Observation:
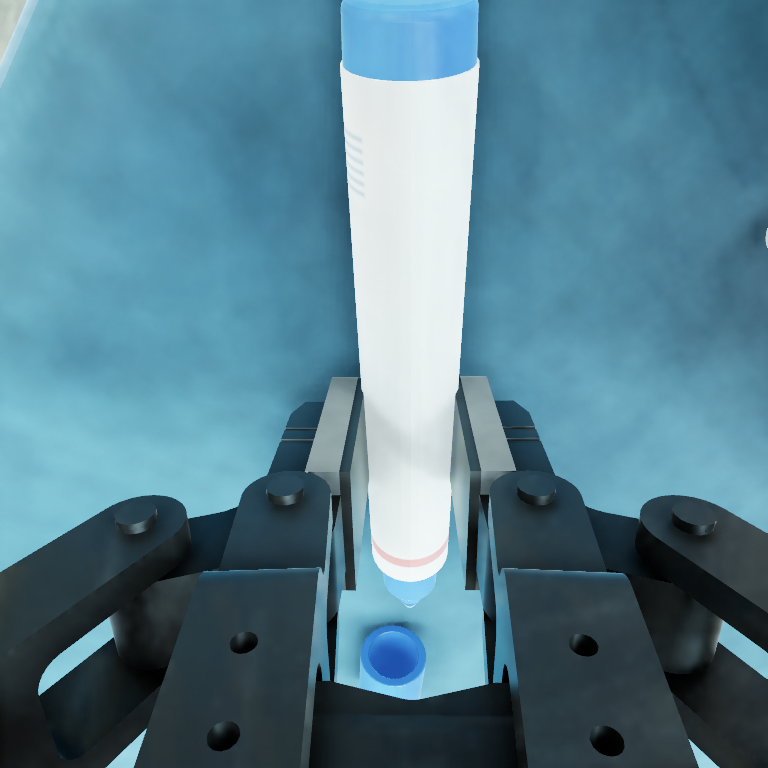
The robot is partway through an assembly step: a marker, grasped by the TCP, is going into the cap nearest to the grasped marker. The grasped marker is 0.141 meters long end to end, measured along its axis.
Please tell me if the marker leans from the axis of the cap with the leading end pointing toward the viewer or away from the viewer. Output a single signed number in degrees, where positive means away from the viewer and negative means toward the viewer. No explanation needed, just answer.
5

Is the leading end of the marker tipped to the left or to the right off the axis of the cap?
Right

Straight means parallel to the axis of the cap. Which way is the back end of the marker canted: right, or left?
It's canted left.

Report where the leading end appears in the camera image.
(409, 605)

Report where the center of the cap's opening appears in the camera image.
(393, 654)

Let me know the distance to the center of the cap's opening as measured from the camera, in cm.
20.0 cm

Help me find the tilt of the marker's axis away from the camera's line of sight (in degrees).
30

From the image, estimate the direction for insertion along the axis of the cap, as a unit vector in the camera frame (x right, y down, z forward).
[-0.05, 0.80, 0.60]

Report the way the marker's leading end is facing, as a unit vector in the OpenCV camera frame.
[0.03, 0.75, 0.66]

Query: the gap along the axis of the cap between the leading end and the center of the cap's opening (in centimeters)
2.39

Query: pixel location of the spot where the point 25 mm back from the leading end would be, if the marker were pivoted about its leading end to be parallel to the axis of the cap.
(417, 544)

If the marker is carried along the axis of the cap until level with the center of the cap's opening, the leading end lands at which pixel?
(403, 654)
